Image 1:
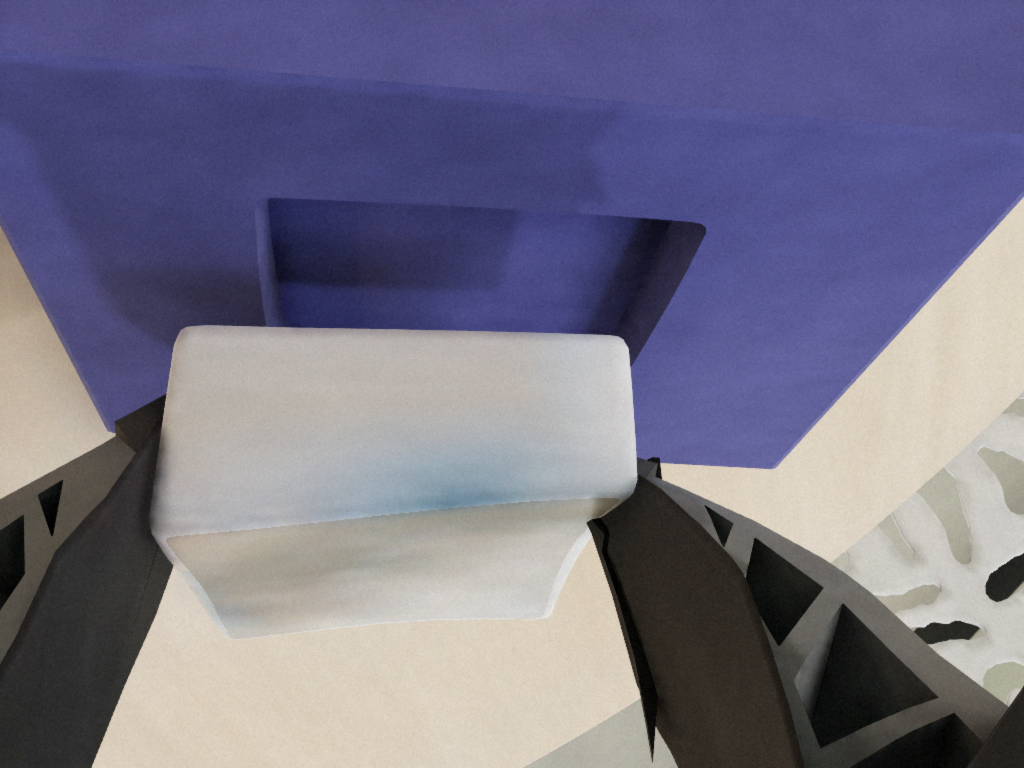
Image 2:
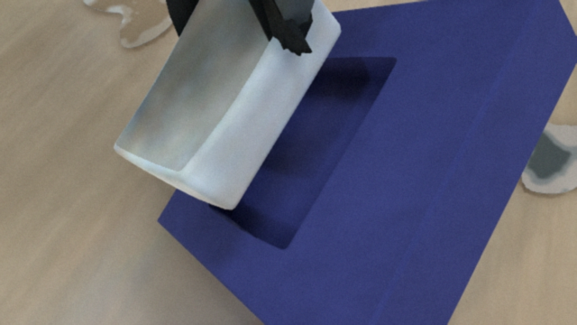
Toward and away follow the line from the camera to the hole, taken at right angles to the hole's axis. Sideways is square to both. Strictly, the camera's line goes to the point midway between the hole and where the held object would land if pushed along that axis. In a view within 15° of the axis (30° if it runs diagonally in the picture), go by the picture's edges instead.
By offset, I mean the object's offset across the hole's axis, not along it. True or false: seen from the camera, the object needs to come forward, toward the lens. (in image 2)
True
